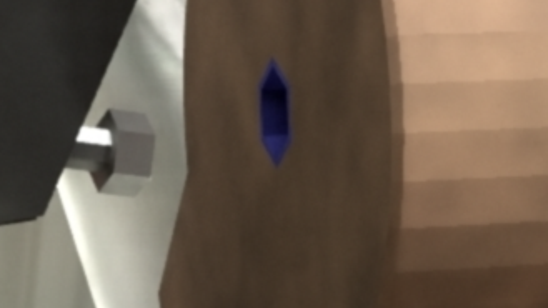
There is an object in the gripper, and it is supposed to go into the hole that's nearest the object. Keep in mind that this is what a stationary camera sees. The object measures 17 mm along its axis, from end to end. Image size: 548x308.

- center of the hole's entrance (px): (274, 112)
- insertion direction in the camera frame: [0.95, -0.05, 0.31]
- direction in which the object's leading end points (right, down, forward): [0.91, 0.11, 0.40]
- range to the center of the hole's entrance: 16.6 cm
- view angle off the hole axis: 72 deg
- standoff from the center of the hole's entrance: 12 mm
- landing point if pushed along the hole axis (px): (321, 147)

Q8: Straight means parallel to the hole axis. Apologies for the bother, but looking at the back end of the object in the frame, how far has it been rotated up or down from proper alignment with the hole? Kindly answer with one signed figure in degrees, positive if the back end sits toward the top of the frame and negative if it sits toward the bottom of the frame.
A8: +9°

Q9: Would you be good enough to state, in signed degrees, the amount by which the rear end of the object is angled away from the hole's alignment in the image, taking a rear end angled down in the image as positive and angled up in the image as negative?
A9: -9°

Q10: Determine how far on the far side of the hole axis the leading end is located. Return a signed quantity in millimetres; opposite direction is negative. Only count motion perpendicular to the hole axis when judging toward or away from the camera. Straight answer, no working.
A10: -9

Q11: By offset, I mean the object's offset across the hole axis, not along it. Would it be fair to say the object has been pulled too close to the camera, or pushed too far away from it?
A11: pulled

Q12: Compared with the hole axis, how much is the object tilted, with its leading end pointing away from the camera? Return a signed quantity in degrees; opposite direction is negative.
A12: +6
